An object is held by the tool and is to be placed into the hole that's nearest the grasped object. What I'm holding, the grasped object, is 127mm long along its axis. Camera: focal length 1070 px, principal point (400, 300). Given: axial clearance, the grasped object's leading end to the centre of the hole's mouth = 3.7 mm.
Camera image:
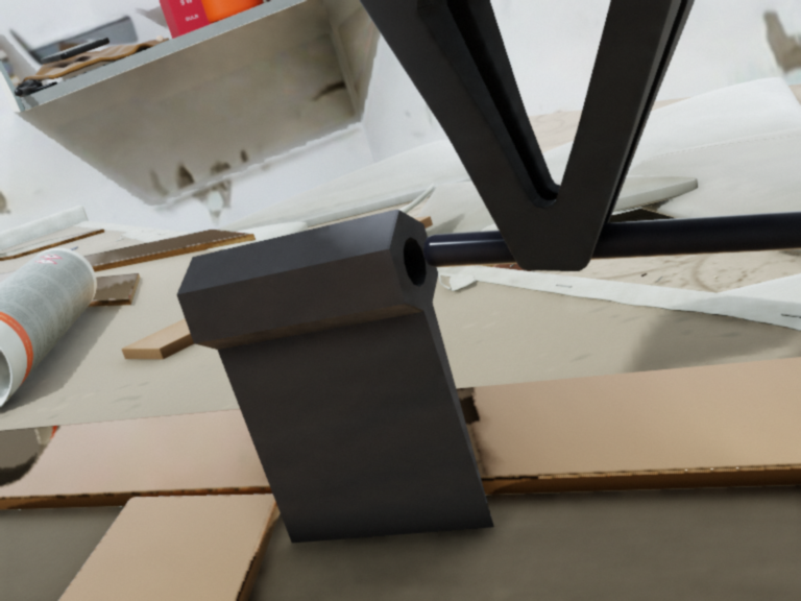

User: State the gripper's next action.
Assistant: Swing the object's rear end 8 degrees toward the top of the picture, pivoting on its leading end. Shift the object 1.8 mm toward the bottom of the picture. Then guide it straight in.
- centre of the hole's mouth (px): (414, 262)
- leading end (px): (427, 251)
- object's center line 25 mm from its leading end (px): (534, 245)
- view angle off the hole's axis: 66 degrees
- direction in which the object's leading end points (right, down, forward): [-0.91, 0.03, 0.41]
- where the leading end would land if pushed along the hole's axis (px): (412, 254)
